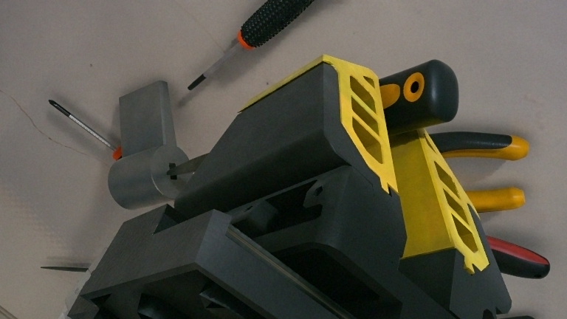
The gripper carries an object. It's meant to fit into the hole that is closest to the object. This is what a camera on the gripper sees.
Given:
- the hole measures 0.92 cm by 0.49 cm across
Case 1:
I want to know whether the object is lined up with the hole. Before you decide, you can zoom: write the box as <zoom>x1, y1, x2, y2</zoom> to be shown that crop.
<zoom>130, 120, 230, 220</zoom>
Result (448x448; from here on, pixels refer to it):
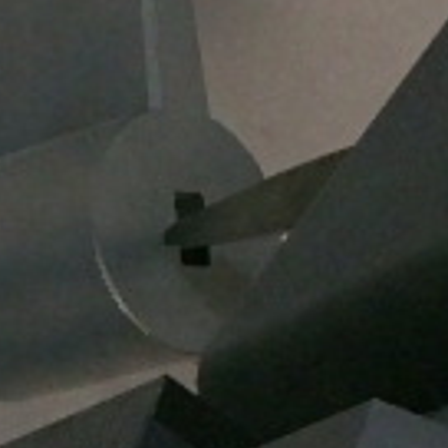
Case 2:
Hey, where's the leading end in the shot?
(167, 238)
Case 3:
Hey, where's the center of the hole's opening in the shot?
(192, 229)
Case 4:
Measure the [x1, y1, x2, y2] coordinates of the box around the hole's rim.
[173, 190, 211, 267]
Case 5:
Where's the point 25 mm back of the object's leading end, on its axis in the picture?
(274, 206)
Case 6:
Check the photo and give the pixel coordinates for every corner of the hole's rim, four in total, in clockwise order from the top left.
(173, 190), (203, 192), (211, 267), (180, 266)
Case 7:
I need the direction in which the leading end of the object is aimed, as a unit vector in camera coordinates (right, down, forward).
[-0.64, 0.16, 0.75]
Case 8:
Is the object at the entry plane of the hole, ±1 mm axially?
yes
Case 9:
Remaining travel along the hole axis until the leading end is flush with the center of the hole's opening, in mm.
0.3 mm
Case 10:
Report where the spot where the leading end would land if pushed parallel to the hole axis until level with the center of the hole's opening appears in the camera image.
(165, 238)
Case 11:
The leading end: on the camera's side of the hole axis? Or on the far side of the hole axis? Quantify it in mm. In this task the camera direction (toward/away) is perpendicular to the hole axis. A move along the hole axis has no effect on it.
camera's side, 4.7 mm
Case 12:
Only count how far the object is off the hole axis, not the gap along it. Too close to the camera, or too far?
Too close.
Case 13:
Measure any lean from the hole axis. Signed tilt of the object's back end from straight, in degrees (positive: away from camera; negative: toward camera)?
-15°
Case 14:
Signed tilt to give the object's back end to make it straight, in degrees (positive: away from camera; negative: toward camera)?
+15°
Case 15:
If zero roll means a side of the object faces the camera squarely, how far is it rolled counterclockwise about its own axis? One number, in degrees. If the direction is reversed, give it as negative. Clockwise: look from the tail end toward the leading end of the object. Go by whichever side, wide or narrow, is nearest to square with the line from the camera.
-28
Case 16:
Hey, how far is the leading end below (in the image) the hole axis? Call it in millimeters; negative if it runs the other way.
0.2
